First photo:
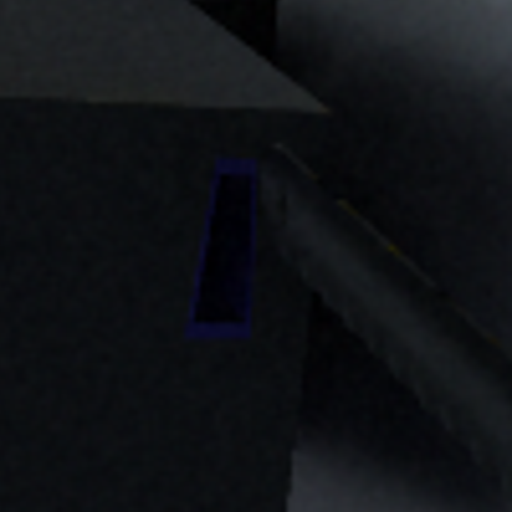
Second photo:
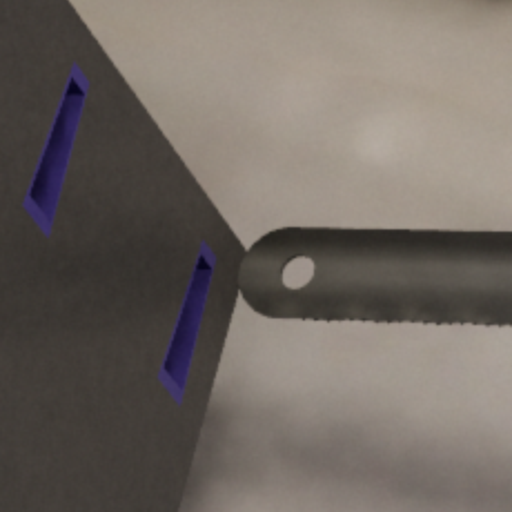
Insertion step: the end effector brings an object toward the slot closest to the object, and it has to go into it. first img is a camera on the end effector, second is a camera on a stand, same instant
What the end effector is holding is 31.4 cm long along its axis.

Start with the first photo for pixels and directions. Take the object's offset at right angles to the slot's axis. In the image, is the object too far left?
No
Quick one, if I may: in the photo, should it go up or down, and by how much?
Down, 6.8 mm
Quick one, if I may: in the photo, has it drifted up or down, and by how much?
Up, 6.8 mm
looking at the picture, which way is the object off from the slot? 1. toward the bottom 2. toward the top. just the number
2
